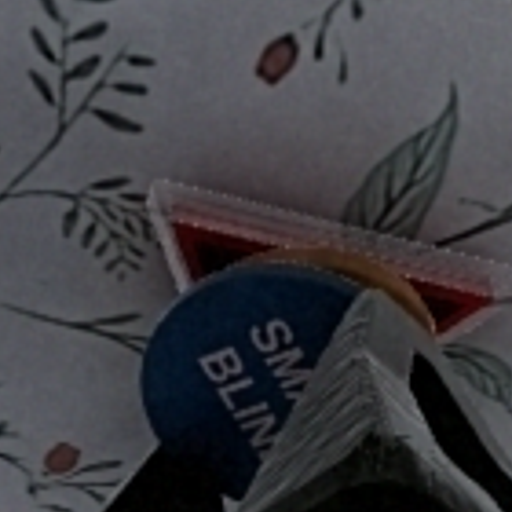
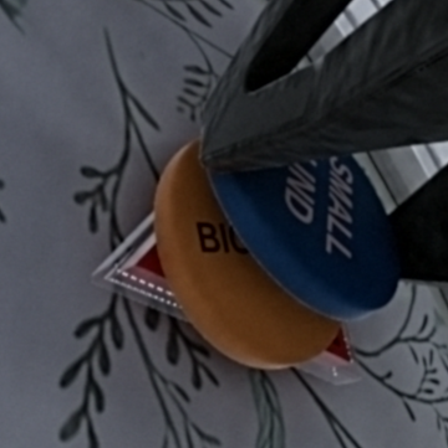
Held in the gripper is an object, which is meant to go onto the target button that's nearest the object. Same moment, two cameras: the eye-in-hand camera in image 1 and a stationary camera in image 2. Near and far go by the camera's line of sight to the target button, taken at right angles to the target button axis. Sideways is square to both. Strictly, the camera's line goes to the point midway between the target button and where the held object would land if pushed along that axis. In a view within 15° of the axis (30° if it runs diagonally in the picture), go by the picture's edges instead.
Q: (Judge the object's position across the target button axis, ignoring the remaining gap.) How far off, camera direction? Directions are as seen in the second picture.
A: 3.5 mm too far from the camera.
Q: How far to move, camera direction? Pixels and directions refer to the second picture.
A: 3.5 mm toward the camera.
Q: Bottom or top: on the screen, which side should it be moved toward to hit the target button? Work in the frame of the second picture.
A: bottom
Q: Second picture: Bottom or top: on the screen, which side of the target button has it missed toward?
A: top
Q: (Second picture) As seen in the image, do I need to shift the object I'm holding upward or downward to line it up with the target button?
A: downward
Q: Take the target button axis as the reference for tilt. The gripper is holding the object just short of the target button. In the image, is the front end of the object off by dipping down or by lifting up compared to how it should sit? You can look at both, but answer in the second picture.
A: down
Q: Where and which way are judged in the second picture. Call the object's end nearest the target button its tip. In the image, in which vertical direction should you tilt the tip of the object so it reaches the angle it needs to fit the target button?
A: Up
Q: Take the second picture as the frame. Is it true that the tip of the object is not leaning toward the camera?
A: No
